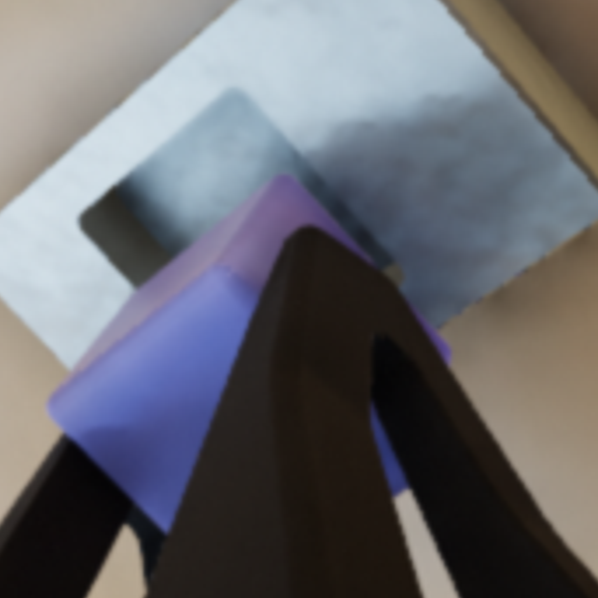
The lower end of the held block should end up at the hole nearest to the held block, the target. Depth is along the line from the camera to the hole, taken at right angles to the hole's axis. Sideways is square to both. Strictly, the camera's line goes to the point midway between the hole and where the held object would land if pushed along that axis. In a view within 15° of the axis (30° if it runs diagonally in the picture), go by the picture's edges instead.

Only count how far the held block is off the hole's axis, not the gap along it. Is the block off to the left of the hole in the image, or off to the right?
It's off to the right.
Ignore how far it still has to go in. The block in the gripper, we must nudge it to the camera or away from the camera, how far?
To the camera, 3 mm.
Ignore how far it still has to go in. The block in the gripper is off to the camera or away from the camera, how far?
Away from the camera, 3 mm.
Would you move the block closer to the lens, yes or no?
Yes
